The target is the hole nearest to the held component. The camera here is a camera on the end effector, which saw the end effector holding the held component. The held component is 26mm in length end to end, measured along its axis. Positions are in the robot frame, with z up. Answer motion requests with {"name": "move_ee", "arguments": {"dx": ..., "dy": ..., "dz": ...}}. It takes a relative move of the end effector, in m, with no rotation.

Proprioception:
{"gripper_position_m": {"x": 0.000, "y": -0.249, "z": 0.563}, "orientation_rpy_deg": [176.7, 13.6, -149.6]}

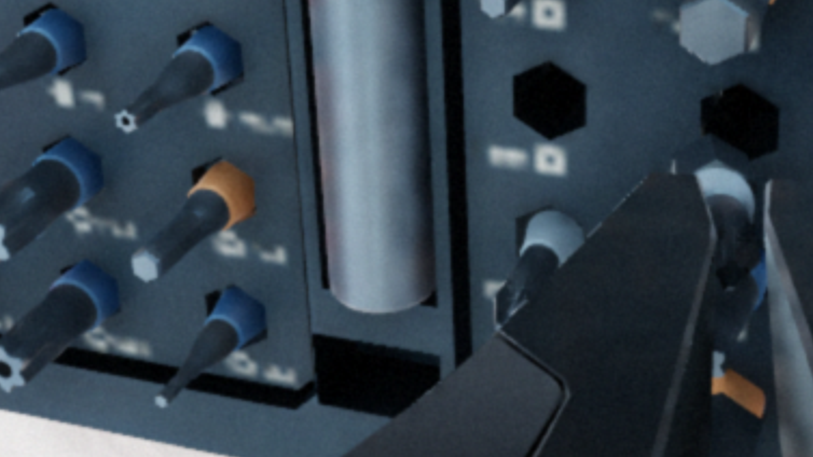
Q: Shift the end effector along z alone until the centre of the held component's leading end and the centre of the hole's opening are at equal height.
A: {"name": "move_ee", "arguments": {"dx": 0.000, "dy": 0.000, "dz": -0.005}}
